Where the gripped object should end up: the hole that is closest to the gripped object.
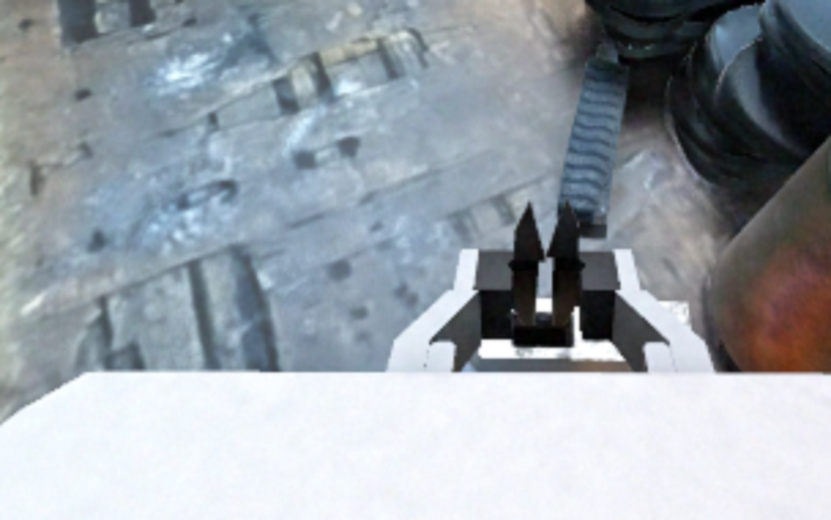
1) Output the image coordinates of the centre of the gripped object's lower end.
(543, 321)

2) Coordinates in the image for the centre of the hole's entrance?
(543, 329)

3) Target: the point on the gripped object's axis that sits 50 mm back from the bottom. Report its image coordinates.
(544, 279)

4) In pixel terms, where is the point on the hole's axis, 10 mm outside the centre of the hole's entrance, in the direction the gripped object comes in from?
(545, 322)

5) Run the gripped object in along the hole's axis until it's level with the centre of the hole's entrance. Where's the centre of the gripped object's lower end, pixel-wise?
(542, 323)

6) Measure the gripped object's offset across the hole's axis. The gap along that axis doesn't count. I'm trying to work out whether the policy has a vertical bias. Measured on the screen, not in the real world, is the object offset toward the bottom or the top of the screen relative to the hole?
Top
